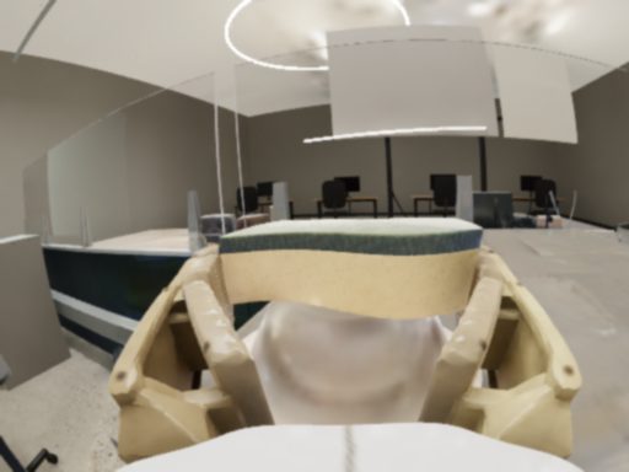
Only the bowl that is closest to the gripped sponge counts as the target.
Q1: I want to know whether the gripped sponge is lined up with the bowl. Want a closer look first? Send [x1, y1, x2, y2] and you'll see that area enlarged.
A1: [160, 82, 550, 472]
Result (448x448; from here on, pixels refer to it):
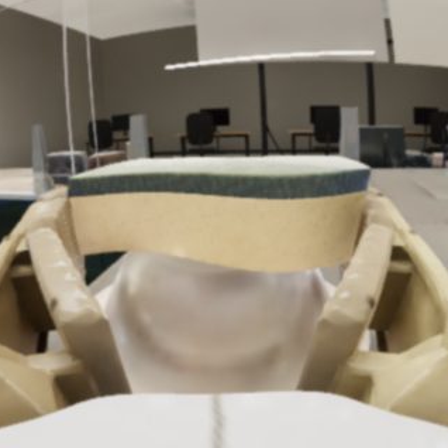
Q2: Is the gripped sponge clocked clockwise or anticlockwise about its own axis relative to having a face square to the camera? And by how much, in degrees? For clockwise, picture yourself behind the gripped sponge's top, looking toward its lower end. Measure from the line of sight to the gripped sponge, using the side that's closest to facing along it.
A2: clockwise, 15°
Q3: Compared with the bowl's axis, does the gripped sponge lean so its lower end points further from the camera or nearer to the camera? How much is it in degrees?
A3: nearer, 3°
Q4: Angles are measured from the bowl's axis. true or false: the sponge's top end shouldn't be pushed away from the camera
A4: true
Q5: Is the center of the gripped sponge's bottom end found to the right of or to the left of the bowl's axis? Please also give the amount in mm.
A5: 0 mm
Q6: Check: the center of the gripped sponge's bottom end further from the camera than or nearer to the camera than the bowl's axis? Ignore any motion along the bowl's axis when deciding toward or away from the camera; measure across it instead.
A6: nearer
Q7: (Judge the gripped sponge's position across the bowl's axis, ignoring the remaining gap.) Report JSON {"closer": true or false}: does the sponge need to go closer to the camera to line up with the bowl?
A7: {"closer": false}
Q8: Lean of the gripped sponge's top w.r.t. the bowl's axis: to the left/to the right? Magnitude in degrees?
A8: 0°
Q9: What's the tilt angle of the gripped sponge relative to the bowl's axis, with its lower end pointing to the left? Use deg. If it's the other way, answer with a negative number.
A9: 0
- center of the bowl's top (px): (217, 240)
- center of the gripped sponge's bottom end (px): (216, 235)
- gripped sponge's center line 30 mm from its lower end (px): (213, 164)
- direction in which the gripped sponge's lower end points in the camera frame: [0.06, 0.99, 0.12]
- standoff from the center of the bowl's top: 6 mm
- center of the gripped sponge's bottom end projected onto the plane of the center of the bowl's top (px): (216, 247)
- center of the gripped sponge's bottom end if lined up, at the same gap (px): (217, 228)
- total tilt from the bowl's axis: 3°
